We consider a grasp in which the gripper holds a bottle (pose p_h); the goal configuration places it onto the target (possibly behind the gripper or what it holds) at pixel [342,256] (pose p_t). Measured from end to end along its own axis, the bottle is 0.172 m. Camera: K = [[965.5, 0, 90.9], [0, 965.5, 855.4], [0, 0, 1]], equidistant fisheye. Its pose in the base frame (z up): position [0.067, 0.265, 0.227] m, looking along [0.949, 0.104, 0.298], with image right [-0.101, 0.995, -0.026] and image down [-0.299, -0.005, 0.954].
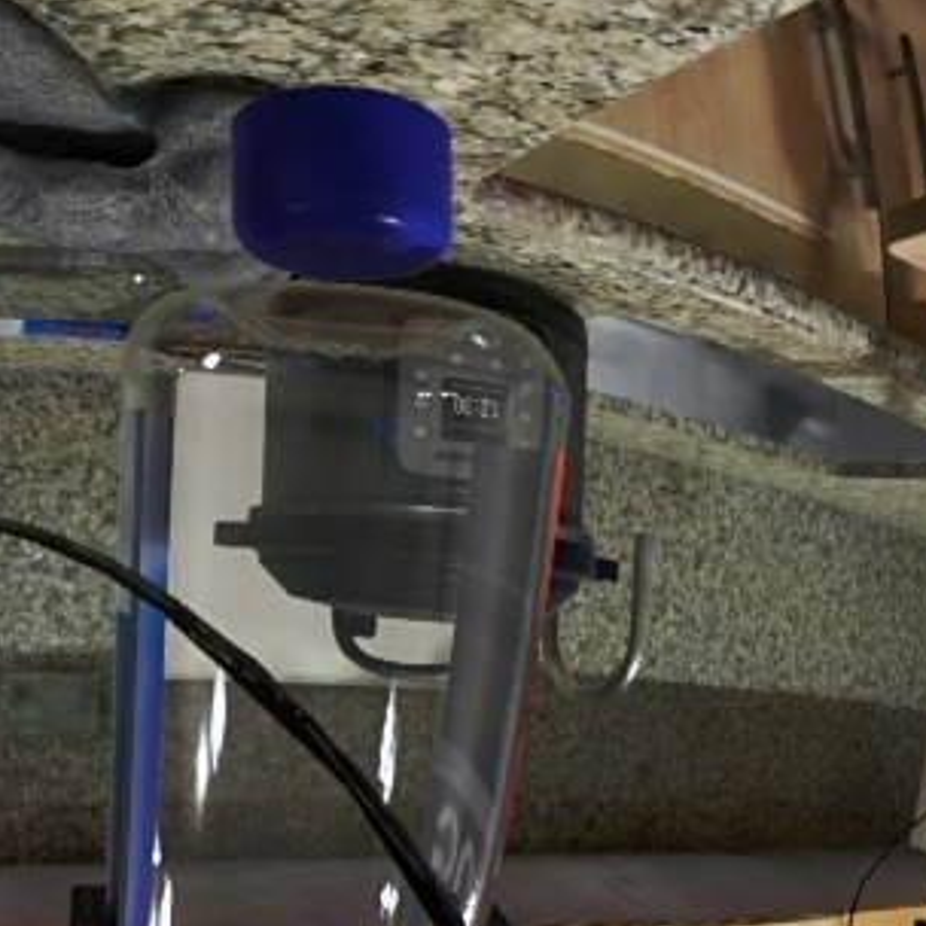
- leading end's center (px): (342, 306)
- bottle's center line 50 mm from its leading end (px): (321, 632)
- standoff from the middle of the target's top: 5.2 mm
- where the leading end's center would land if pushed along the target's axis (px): (342, 274)
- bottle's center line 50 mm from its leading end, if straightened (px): (330, 639)
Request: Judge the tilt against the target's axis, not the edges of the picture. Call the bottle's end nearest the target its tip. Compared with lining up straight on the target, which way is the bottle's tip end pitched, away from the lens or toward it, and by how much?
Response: Toward the lens, 8°
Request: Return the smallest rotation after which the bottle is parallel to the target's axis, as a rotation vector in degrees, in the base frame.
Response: [1, -8, 0]
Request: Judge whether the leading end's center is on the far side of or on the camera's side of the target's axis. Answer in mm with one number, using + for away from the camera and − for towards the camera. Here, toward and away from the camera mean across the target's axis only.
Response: 8.4
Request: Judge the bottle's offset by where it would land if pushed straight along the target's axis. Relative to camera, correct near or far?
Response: Near
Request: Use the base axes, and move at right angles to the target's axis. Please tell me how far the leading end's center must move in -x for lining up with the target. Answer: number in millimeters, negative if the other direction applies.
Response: 7.9
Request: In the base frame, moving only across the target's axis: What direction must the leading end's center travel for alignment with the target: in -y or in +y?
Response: -y
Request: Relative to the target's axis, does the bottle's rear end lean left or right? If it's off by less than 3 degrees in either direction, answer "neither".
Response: neither
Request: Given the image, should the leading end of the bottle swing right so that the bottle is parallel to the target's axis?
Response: no
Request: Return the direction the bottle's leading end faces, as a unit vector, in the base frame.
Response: [-0.14, -0.02, -0.99]
